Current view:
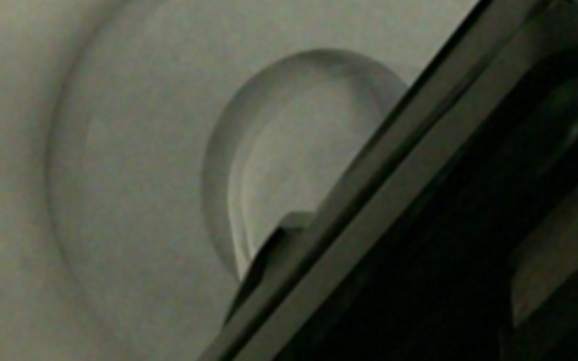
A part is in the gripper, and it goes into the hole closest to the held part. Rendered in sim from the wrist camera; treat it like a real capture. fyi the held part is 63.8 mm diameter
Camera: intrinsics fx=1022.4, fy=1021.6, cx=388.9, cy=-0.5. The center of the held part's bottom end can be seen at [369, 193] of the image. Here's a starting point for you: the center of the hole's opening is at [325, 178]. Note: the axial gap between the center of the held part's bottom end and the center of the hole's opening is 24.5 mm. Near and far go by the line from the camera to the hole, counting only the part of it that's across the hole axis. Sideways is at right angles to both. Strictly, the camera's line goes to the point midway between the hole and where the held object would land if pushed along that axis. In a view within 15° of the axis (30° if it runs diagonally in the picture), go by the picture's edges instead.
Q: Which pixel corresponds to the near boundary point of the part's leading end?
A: [243, 136]

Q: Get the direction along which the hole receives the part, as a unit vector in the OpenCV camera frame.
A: [-0.48, 0.01, 0.88]

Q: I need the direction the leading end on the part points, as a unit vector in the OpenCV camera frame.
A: [-0.12, -0.25, 0.96]

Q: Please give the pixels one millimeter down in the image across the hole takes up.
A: 4.1

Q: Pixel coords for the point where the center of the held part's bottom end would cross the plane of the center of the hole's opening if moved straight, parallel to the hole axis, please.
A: [323, 178]

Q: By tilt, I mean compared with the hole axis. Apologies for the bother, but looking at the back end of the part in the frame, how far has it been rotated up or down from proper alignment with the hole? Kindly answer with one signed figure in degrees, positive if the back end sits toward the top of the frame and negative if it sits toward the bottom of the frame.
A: -22°

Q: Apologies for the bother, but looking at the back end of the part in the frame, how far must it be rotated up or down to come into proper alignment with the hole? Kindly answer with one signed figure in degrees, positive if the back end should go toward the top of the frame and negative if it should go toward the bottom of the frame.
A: +22°

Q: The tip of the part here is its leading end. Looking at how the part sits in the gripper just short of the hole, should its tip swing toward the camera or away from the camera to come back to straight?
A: Its tip should swing 15° toward the camera.

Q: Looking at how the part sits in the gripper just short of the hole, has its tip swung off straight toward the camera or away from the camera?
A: Its tip has swung 15° away from the camera.

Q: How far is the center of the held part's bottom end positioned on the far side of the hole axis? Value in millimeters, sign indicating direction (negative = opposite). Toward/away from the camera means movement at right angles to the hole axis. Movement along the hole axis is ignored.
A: -0.4
